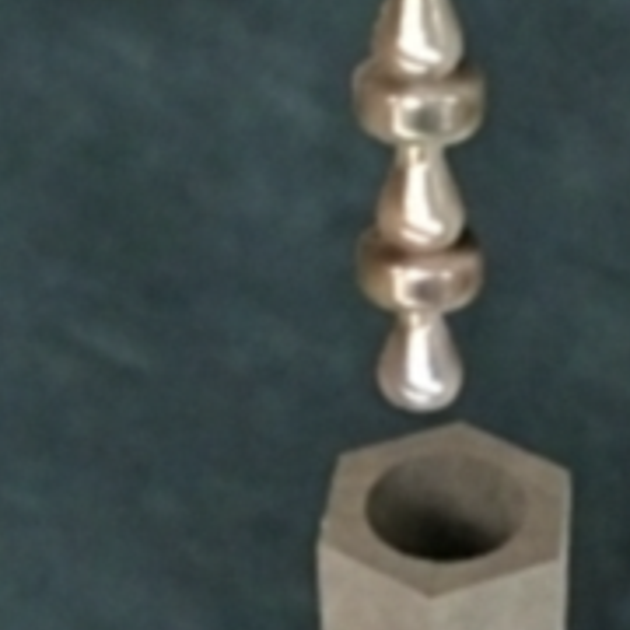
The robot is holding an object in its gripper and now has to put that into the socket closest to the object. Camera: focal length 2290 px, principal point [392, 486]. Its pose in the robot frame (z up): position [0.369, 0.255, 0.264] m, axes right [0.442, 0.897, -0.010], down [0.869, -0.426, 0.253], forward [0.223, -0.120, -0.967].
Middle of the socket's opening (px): [445, 506]
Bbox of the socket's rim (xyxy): [364, 453, 527, 562]
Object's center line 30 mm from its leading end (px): [421, 95]
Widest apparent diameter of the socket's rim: 163 px
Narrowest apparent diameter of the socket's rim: 109 px
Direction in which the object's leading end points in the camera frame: [0.00, 0.84, 0.54]
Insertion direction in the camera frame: [0.02, 0.76, 0.65]
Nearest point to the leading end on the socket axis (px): [445, 430]
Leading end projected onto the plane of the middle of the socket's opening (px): [421, 473]
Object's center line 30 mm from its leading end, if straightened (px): [415, 118]
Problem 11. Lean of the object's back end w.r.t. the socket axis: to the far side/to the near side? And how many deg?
Far side, 8°
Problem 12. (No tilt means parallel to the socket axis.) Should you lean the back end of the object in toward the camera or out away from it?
toward
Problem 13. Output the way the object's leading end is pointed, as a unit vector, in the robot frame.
[0.85, -0.42, -0.31]
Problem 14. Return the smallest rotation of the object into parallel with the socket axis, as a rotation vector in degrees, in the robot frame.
[4, 7, 1]
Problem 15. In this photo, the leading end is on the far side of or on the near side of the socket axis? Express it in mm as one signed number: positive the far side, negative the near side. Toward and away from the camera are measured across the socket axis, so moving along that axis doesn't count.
4.9
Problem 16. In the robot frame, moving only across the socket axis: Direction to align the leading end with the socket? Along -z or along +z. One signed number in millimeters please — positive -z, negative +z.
-4.4
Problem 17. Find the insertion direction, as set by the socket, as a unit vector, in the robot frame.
[0.81, -0.38, -0.44]
